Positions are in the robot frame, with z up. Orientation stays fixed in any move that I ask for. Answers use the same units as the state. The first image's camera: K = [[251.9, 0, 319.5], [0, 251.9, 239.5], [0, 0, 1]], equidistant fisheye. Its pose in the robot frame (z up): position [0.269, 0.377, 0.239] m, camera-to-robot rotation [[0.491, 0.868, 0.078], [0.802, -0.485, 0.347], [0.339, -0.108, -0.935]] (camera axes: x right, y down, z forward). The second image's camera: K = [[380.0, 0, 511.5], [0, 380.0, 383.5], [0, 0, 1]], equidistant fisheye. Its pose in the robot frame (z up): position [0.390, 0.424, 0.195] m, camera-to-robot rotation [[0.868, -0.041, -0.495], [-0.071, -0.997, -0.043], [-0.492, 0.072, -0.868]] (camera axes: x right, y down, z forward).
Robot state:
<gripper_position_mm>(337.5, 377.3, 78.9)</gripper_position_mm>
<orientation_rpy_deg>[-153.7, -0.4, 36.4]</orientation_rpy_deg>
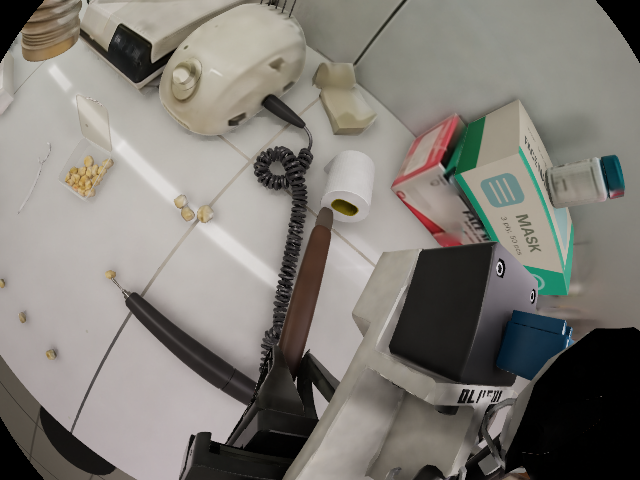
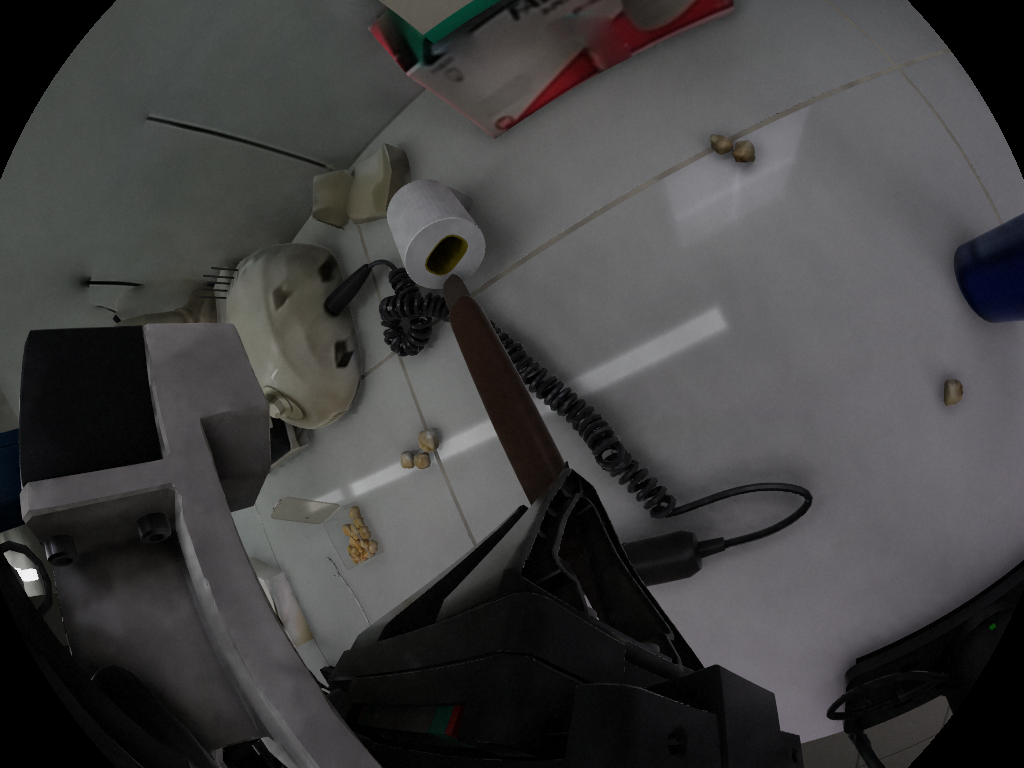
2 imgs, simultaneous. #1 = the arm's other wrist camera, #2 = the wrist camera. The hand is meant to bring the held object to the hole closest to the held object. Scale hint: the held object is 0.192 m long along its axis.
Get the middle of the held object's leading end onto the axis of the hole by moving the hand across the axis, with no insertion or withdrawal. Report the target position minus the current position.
(7.3, 9.2, 9.2)
